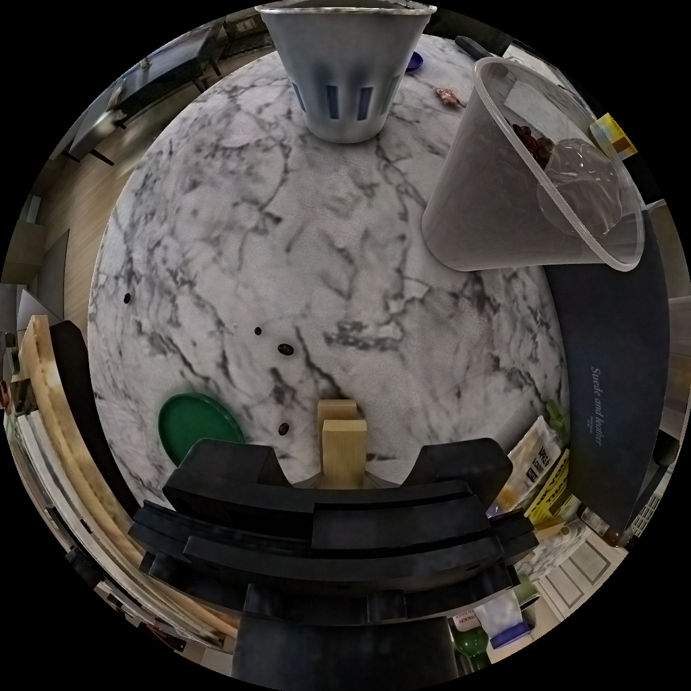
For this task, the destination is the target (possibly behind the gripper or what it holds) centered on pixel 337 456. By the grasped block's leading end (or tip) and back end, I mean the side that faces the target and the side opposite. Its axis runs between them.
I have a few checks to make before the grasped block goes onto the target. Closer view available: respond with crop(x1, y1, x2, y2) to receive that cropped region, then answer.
crop(240, 380, 430, 570)
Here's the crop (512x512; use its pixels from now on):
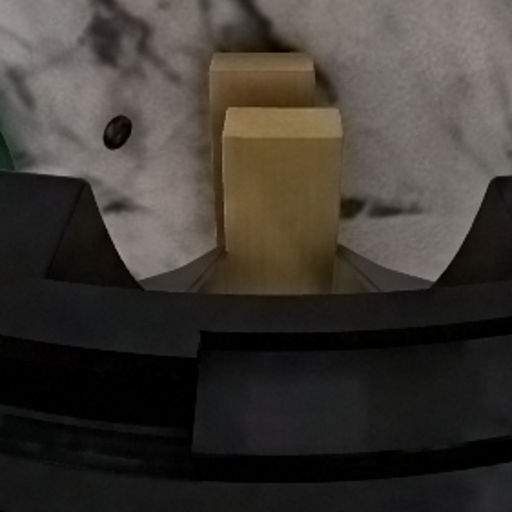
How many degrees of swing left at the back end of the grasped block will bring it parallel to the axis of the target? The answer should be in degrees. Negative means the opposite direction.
-0.9
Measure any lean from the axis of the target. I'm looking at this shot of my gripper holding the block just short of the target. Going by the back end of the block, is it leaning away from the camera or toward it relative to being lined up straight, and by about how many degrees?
Away from the camera, 2.9°
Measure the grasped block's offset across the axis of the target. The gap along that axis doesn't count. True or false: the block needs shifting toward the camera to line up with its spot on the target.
True
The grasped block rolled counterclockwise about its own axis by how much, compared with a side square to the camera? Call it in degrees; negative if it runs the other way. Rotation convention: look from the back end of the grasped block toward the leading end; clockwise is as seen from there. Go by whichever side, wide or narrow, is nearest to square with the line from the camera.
-0.5
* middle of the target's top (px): [263, 204]
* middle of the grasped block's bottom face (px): [281, 237]
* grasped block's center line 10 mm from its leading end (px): [281, 261]
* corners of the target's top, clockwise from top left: [207, 69], [316, 69], [311, 312], [218, 312]
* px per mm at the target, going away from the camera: 3.2
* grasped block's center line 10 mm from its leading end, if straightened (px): [281, 260]
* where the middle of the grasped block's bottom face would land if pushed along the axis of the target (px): [280, 222]
